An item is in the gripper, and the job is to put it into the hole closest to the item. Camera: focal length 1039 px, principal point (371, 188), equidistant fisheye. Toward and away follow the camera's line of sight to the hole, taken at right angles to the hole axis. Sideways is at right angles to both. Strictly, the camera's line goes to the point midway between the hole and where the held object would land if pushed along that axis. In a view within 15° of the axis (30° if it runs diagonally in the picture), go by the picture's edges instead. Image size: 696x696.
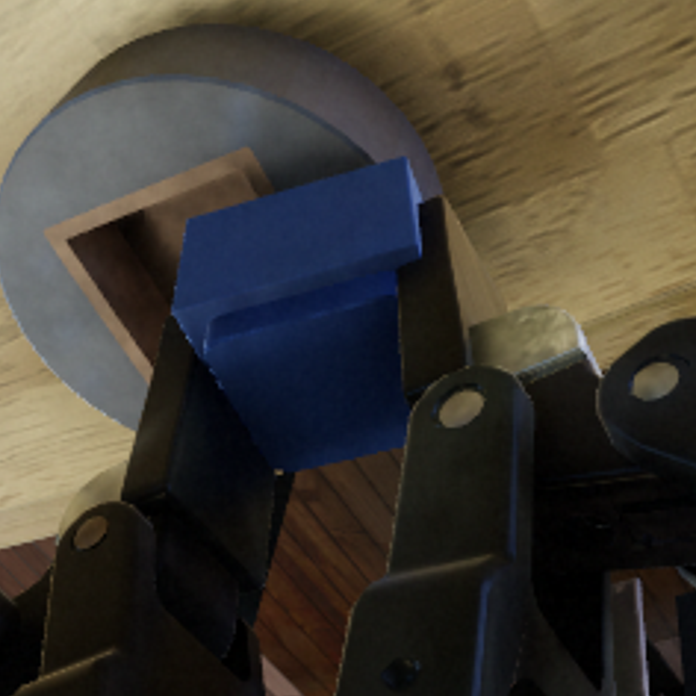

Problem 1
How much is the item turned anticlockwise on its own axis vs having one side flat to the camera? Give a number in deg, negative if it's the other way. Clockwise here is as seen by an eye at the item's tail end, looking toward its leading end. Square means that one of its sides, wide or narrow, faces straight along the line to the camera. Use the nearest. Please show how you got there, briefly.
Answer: Across its leading end, its midline runs from (229, 300) to (438, 243)
Square to the camera, that would run from (220, 274) to (442, 270)
So it's rolled about 18° anticlockwise
Answer: 18
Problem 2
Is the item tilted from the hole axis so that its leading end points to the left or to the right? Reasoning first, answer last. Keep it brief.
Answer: Leading end at (331, 272)
20 mm back along its center line: (333, 372)
If it were straight, that would be at (305, 359)
The difference has a component of 31.1 px to the right
At about 7.81 px/mm, that's 31.1 / 7.81 = 4.0 mm
Its tail end leans asin(4.0 / 20) = 12° that way, so its leading end points to the left
Answer: Left
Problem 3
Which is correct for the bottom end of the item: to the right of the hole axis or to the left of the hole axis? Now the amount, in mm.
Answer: 16.7 mm right
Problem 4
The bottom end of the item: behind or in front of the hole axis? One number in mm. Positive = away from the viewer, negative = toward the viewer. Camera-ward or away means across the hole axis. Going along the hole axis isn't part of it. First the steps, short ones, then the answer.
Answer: Leading end at (331, 272), hole at (203, 292)
Gap along the axis ≈ 5.0 mm
Pushed straight in, it lands at (337, 254)
Its miss has a component of 84.6 px toward the viewer
Scale that way ≈ 5.32 px/mm
Offset = 84.6 / 5.32 = 15.9 mm
Answer: -15.9
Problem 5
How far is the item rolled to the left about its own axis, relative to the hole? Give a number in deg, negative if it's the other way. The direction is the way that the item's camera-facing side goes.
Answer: -9
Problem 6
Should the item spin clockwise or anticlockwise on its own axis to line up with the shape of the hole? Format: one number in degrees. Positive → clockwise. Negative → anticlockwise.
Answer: -9
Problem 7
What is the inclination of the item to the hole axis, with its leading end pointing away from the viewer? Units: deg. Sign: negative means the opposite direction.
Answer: -2
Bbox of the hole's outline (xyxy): [64, 169, 345, 395]
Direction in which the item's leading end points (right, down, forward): [-0.04, -0.57, 0.82]
